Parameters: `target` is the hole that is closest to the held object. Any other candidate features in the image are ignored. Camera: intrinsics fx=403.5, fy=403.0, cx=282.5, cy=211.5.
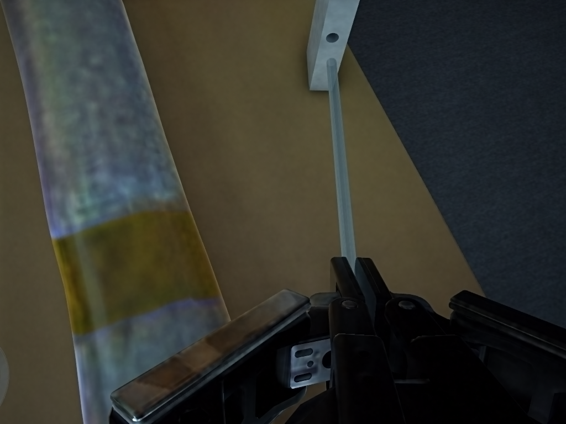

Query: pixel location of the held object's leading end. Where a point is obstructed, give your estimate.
(331, 62)
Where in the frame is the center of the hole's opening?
(332, 37)
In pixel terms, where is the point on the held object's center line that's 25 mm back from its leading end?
(333, 88)
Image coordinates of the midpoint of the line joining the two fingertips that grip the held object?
(350, 279)
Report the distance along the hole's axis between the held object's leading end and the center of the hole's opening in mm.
18.8 mm
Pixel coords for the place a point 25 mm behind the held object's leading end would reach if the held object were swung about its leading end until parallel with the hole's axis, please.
(334, 95)
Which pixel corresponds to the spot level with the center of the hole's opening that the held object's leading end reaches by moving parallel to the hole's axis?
(329, 38)
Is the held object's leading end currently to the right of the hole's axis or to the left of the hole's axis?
Left
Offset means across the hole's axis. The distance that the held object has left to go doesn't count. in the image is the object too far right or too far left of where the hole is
too far left
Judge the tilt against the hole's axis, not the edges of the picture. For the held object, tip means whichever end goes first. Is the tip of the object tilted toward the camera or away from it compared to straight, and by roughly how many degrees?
Away from the camera, 13.3°
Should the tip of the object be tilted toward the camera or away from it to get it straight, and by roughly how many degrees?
Toward the camera, 13.3°
